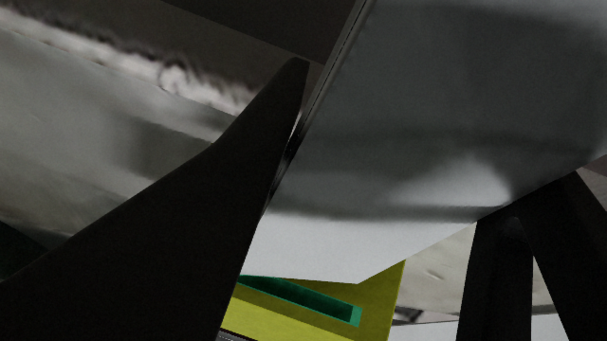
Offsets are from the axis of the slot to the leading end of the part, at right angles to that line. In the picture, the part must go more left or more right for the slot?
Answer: More right
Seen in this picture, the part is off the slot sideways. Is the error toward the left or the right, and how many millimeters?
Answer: Toward the left, 2.2 mm
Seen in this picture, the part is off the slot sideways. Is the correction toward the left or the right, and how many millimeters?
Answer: Toward the right, 2.2 mm
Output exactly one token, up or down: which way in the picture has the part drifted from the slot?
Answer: up
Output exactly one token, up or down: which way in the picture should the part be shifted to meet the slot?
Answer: down
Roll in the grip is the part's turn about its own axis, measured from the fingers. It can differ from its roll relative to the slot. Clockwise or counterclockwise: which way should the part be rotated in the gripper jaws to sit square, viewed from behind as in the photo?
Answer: Clockwise
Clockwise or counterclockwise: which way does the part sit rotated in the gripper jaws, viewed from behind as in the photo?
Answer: Counterclockwise
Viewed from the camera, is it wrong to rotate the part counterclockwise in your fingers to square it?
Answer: Yes
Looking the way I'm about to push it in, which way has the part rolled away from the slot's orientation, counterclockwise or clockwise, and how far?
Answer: Counterclockwise, 14.8°.
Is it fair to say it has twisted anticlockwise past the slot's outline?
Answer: Yes
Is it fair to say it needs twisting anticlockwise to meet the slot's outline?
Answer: No
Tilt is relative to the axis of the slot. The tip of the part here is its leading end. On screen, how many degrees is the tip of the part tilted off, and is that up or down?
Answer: 5.2°, up
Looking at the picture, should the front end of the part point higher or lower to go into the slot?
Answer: lower
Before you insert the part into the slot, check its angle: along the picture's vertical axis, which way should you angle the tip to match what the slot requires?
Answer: Down
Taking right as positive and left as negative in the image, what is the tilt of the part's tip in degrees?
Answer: 4.2°
